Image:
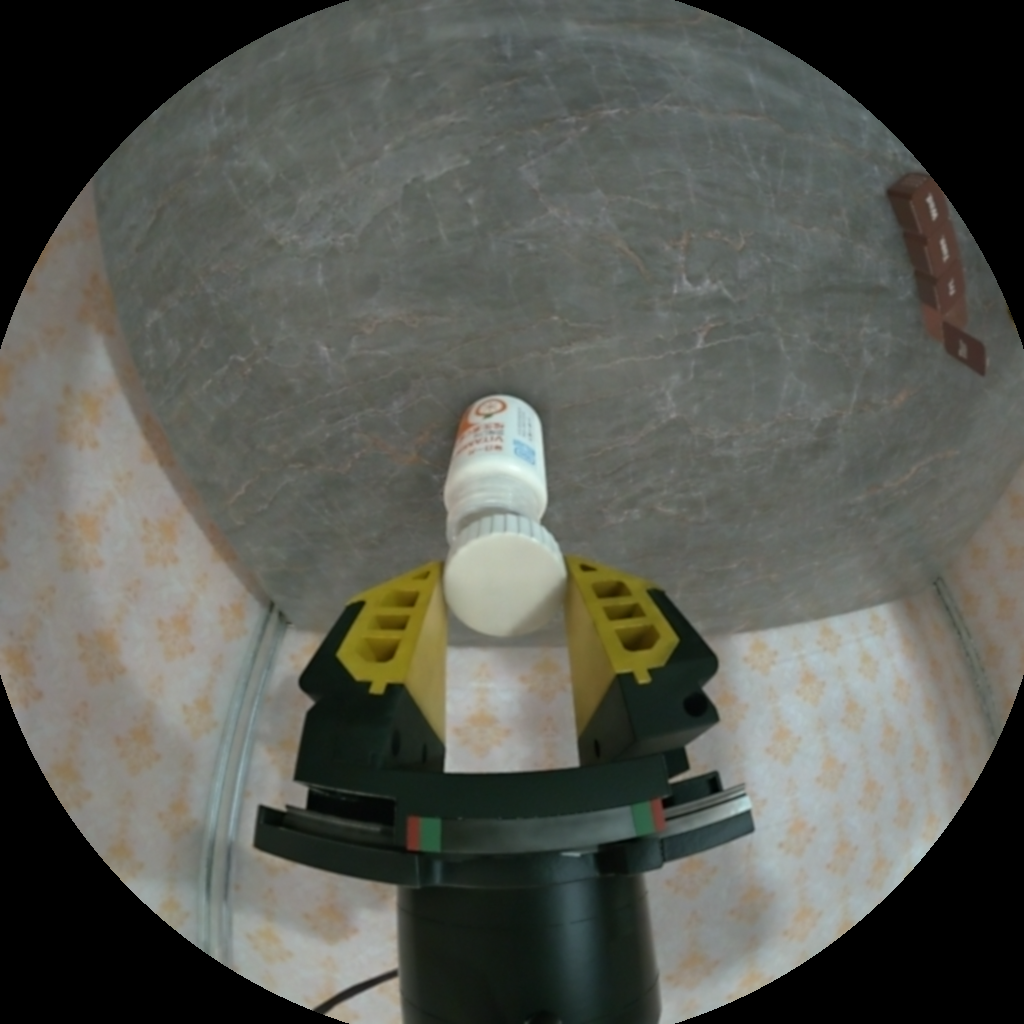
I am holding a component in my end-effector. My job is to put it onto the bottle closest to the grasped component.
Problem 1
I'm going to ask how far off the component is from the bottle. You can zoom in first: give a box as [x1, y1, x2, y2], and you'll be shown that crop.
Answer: [440, 480, 630, 670]
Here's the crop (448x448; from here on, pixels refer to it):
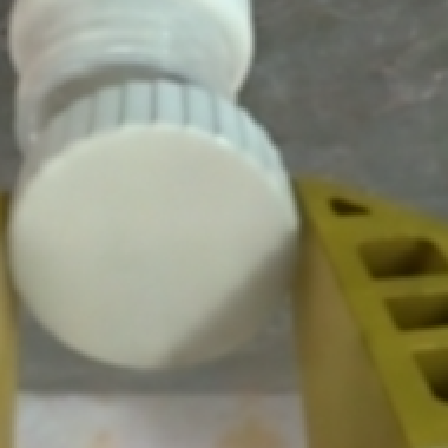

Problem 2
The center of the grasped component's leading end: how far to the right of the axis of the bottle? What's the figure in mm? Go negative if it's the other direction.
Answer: 5

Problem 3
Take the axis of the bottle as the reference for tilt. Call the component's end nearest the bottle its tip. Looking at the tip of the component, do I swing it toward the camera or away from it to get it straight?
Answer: Toward

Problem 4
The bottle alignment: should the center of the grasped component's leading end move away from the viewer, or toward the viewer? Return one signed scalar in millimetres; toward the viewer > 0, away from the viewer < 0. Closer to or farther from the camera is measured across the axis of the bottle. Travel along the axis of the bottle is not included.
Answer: 0

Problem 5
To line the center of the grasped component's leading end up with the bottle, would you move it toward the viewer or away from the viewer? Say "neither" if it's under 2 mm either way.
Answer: neither

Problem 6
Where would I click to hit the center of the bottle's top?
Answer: (123, 140)

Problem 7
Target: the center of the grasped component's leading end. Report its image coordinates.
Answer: (153, 206)

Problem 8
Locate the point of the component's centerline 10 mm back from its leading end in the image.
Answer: (152, 241)

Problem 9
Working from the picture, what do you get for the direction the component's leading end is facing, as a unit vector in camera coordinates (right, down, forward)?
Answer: [-0.01, -0.36, 0.93]

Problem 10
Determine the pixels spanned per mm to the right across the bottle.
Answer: 6.2

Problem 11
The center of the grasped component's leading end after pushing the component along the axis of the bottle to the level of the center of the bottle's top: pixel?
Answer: (154, 144)

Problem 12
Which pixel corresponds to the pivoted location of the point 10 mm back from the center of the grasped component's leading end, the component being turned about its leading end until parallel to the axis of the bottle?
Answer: (152, 261)
